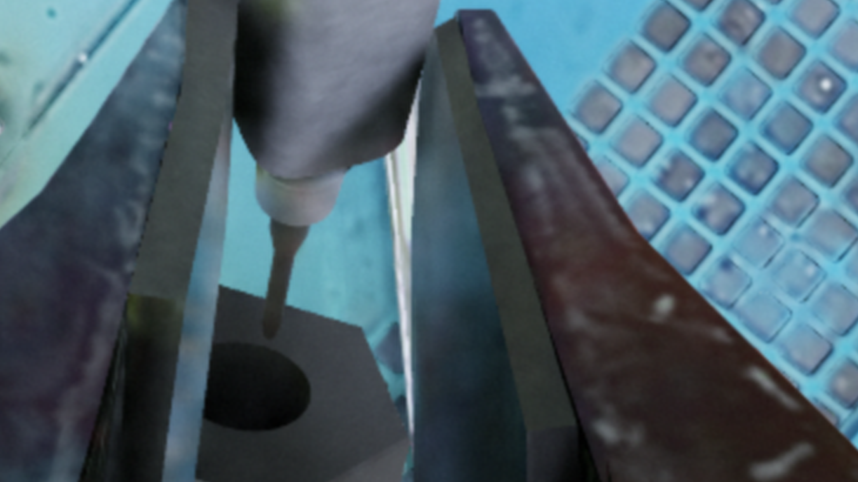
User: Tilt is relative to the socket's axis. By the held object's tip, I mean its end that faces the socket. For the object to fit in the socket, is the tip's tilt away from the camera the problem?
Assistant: Yes

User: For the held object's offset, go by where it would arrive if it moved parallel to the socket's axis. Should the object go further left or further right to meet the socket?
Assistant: left

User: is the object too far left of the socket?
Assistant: no
